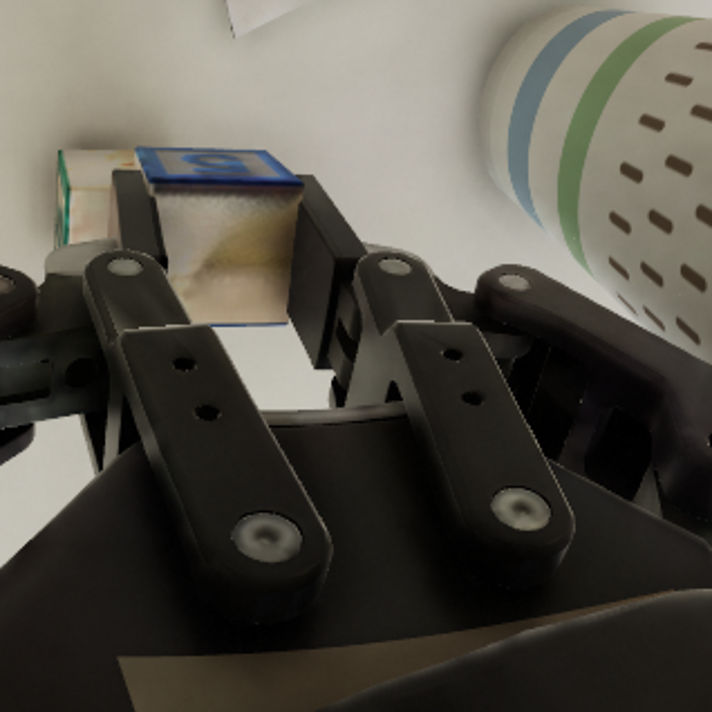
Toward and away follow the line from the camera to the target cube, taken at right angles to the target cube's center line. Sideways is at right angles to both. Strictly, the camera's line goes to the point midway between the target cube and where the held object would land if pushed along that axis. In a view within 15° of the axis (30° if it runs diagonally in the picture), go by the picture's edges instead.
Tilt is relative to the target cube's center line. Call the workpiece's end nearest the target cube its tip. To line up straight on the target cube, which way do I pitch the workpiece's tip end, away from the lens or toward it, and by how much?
Toward the lens, 7°

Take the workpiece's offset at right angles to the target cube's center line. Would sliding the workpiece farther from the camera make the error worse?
No

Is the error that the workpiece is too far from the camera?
No

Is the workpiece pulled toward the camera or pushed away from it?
pulled

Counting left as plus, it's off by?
-16.8 mm

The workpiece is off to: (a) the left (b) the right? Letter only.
b

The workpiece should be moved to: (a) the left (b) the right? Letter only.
a
